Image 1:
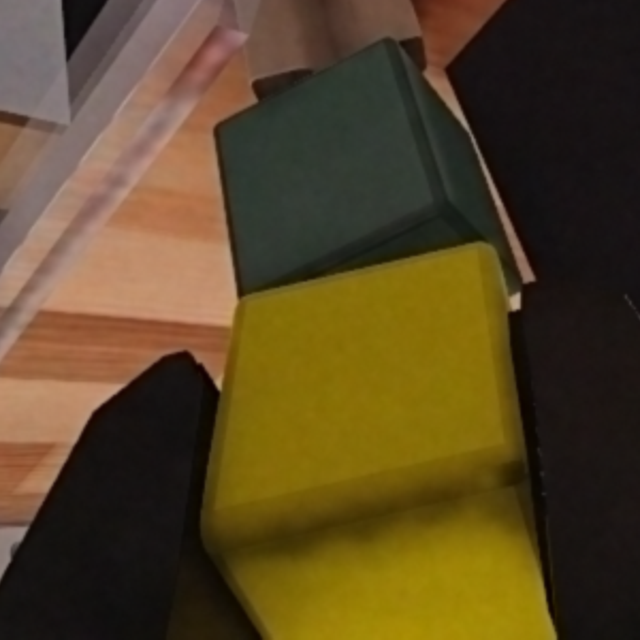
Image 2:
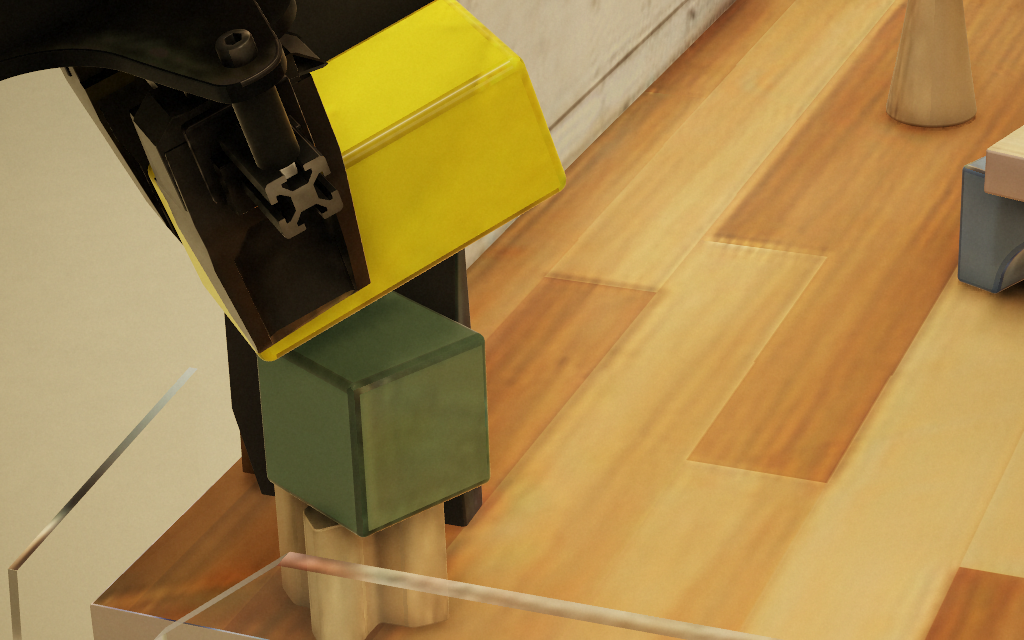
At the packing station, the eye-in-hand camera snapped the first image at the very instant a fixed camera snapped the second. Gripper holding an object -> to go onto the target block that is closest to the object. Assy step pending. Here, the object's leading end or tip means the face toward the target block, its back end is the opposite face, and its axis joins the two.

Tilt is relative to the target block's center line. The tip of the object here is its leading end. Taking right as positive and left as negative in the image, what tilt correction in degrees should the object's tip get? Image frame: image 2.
-16°

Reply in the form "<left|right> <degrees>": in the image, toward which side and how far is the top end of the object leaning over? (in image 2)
left 16

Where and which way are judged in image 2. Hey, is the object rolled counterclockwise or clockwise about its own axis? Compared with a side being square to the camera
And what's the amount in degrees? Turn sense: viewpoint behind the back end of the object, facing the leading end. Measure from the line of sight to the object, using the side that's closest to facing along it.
Counterclockwise, 12°

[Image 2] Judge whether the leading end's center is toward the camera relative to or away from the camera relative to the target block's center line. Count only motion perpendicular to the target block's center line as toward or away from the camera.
Away

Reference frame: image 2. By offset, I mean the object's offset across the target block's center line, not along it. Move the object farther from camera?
No

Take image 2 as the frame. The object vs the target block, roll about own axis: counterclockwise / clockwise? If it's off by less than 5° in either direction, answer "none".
Clockwise

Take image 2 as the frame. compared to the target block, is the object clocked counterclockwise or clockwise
clockwise

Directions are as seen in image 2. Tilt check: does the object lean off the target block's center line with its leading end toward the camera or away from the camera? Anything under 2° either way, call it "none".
Away
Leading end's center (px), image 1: (427,438)
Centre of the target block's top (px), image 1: (393,300)
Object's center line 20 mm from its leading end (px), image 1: (437,595)
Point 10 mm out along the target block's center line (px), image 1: (412,370)
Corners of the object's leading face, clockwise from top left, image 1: (232,290), (492,230), (575,550), (378,596)
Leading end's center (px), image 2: (386,239)
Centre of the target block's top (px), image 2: (369,333)
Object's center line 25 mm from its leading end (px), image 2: (339,127)
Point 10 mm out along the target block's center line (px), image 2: (366,281)
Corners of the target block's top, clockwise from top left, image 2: (250,333), (385,282), (488,333), (351,388)
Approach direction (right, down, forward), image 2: [0.03, 0.90, 0.43]
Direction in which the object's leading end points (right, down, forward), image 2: [0.28, 0.72, 0.64]
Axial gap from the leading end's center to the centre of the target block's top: 17.3 mm
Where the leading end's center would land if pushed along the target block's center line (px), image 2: (392,330)
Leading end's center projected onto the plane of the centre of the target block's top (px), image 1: (394,315)

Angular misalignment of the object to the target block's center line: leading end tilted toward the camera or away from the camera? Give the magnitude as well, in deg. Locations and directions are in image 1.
Away, 19°

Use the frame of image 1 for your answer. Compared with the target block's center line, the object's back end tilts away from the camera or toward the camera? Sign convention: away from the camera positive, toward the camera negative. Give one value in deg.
-19
